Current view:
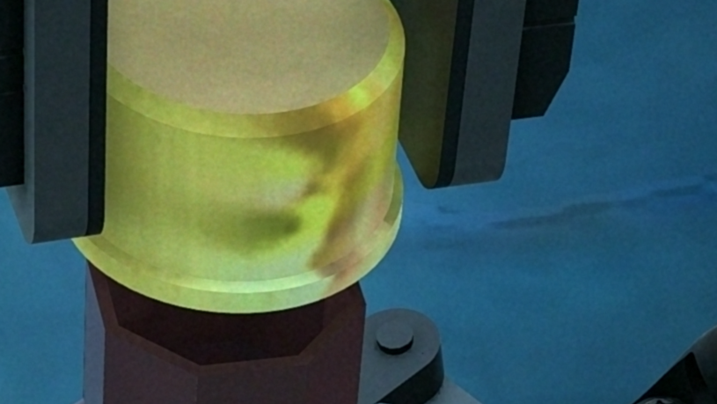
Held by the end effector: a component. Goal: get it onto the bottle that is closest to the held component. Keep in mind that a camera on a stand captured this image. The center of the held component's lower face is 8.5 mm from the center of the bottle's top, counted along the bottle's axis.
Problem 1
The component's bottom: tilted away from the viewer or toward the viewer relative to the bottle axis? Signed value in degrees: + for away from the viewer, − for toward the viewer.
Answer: 0
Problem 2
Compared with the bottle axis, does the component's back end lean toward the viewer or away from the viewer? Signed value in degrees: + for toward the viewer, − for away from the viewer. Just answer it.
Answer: 0
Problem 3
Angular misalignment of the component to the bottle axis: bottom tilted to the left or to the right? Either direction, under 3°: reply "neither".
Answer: neither
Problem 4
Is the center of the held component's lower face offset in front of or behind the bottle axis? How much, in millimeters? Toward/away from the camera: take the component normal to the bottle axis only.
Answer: 1.7 mm behind
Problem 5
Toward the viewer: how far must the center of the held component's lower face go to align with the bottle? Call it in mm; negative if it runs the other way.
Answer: 1.7
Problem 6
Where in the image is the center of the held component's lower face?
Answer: (229,203)
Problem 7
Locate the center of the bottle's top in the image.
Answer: (226,280)
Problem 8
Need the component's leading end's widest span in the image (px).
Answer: 343
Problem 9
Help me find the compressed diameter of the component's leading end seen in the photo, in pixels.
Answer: 219
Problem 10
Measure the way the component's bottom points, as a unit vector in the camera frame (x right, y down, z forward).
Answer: [-0.05, 0.76, 0.64]
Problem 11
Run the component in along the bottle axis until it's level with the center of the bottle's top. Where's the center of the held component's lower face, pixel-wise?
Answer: (226,269)
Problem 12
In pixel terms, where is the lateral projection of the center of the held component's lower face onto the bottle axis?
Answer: (229,214)
